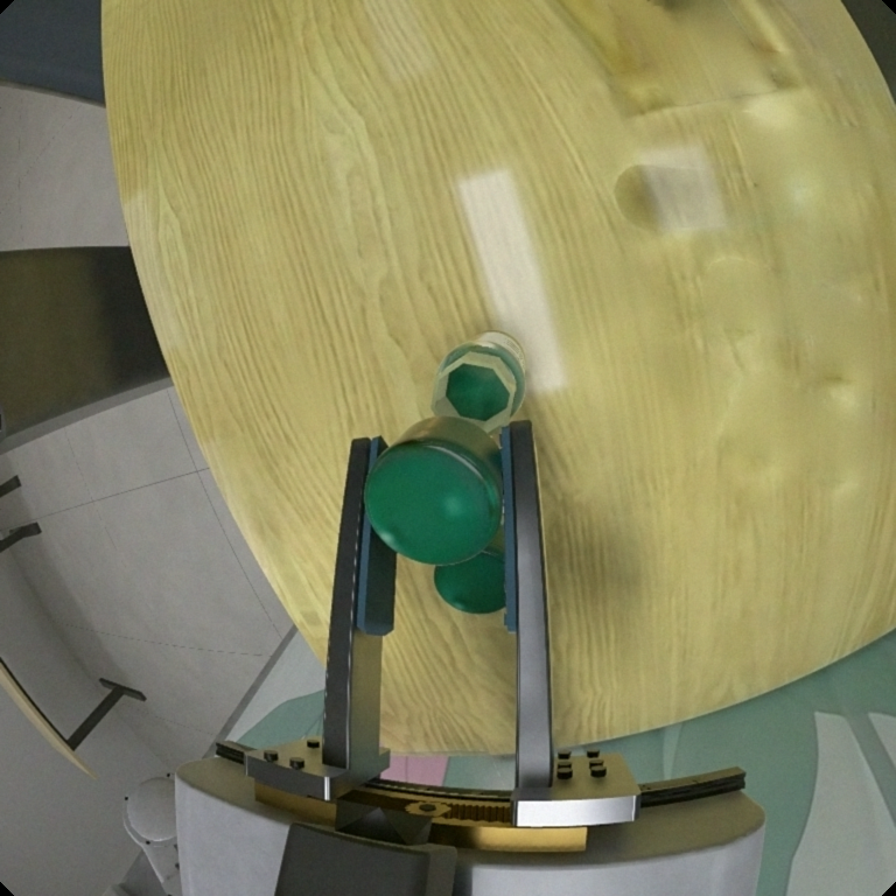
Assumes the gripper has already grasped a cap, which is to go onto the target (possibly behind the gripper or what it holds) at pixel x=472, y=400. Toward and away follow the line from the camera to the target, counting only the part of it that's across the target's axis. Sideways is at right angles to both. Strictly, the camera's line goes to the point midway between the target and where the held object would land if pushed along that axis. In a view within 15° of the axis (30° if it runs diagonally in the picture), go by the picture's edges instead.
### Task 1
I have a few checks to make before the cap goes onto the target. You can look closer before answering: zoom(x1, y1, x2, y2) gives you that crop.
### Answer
zoom(360, 330, 600, 570)
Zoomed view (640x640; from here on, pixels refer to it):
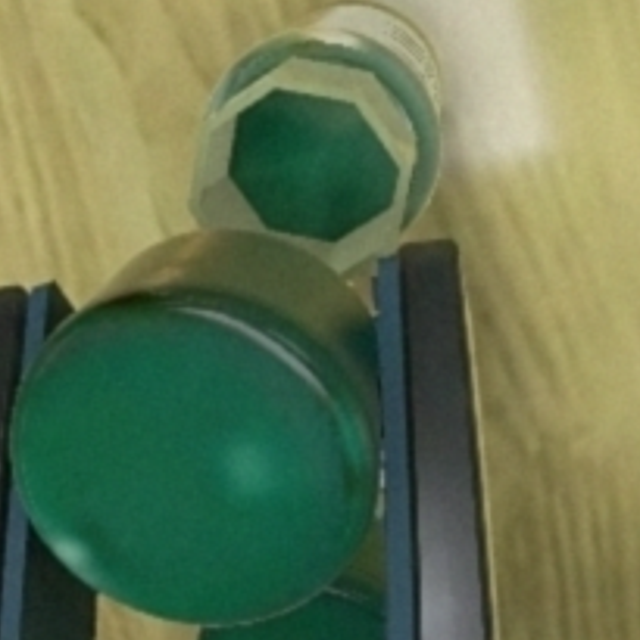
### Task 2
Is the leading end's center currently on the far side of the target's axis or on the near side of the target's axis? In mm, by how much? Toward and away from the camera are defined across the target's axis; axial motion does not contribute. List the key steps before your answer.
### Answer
Leading end at [232, 379], target at [298, 187]
Gap along the axis ≈ 25.2 mm
Pushed straight on, it lands at [267, 304]
Its miss has a component of 119.2 px to the far side
Scale that way ≈ 7.47 px/mm
Offset = 119.2 / 7.47 = 16.0 mm
Answer: far side, 16.0 mm
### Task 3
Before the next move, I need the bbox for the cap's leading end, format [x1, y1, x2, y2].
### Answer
[81, 227, 389, 515]
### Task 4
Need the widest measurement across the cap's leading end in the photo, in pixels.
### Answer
313 px
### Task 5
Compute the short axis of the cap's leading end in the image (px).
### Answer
282 px
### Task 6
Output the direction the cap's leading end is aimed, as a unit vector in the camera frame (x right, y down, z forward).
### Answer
[0.18, -0.33, 0.93]
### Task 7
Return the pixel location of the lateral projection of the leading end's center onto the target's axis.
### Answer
[268, 242]
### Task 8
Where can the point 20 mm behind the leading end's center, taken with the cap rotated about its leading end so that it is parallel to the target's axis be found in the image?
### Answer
[193, 461]
